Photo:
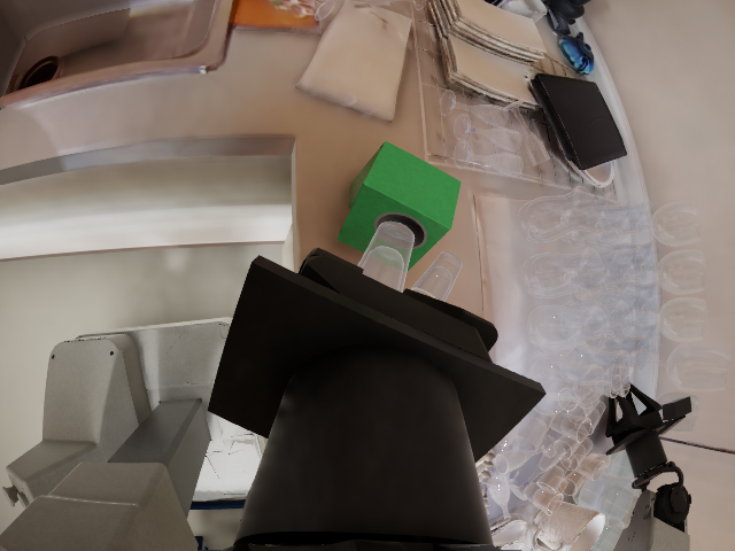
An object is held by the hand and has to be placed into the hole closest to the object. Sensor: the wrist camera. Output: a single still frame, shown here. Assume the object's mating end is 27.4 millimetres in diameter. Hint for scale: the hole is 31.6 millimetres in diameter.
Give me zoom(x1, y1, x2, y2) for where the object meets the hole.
zoom(360, 180, 480, 300)
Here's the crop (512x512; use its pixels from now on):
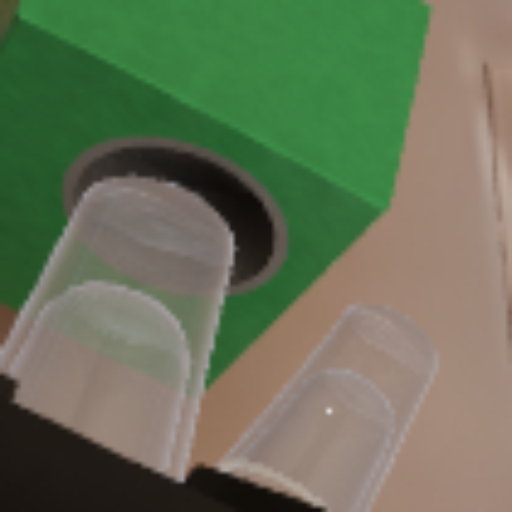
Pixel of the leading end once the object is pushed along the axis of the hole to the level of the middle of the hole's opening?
(162, 214)
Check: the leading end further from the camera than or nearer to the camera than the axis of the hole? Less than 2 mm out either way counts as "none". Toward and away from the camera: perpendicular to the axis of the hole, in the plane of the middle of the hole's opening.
none
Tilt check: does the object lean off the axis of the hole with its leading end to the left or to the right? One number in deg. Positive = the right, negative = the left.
0.5
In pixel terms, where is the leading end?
(158, 225)
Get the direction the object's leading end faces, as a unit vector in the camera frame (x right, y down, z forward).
[0.34, -0.84, 0.43]
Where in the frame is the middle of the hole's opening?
(173, 221)
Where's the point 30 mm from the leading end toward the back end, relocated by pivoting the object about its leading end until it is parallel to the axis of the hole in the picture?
(99, 387)
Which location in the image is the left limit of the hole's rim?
(75, 185)
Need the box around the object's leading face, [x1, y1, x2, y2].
[81, 172, 236, 275]
